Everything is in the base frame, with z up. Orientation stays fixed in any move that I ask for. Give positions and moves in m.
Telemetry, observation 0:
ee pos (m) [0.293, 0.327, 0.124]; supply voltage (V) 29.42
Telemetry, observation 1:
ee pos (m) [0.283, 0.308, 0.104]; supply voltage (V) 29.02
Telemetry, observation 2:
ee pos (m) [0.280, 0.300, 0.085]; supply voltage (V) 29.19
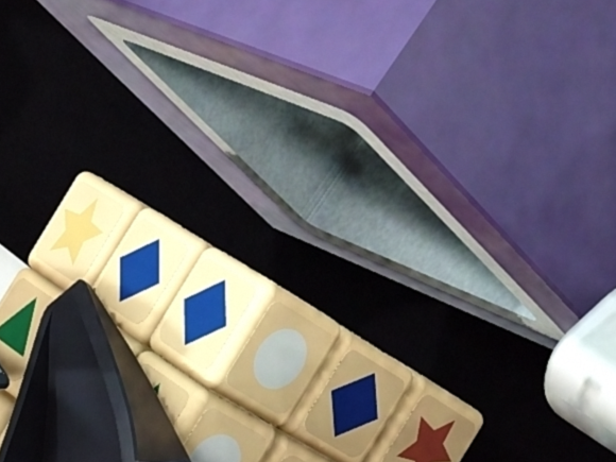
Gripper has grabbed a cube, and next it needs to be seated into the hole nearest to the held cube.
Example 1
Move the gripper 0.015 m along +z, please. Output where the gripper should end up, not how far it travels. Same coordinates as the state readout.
[0.280, 0.300, 0.100]

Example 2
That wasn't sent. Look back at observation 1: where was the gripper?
[0.283, 0.308, 0.104]

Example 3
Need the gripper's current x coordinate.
0.280
